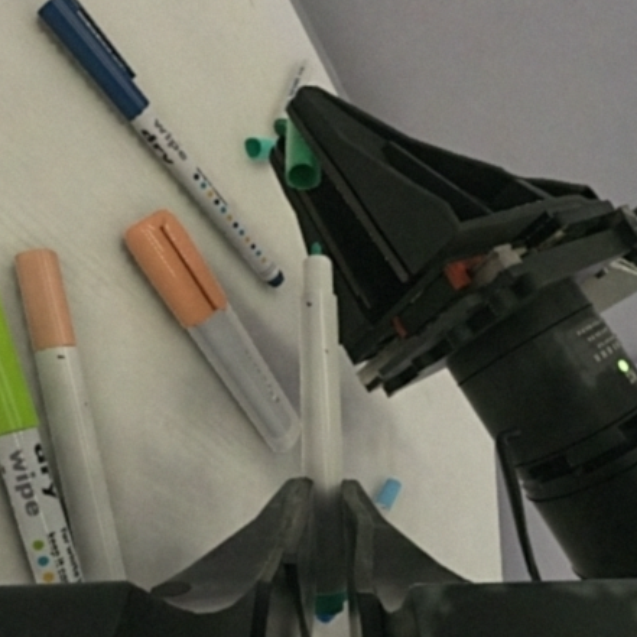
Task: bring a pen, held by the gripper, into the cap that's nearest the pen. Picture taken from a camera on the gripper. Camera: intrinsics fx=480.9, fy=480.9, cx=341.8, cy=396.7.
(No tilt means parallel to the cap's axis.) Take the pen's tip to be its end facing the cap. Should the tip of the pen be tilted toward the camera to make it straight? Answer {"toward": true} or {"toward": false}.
{"toward": false}

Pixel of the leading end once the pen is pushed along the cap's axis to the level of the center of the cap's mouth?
(315, 180)

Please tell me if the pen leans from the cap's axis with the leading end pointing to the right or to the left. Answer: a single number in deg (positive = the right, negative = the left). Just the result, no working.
-1

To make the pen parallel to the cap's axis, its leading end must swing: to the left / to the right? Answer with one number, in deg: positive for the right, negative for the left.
+1

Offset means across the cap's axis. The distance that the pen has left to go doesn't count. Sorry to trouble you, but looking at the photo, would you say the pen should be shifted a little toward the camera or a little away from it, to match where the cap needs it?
toward

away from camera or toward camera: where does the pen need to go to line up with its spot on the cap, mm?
toward camera, 2 mm

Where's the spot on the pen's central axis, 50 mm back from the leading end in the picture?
(320, 395)

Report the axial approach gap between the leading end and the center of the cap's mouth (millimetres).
29 mm

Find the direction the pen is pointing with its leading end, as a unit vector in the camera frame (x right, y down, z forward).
[-0.04, -0.98, 0.18]

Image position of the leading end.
(315, 243)

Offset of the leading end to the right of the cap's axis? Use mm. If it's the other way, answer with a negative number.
+4

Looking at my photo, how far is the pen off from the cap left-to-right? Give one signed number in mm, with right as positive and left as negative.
+4 mm

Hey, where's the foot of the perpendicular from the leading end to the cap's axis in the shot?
(302, 239)

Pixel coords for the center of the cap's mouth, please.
(303, 176)
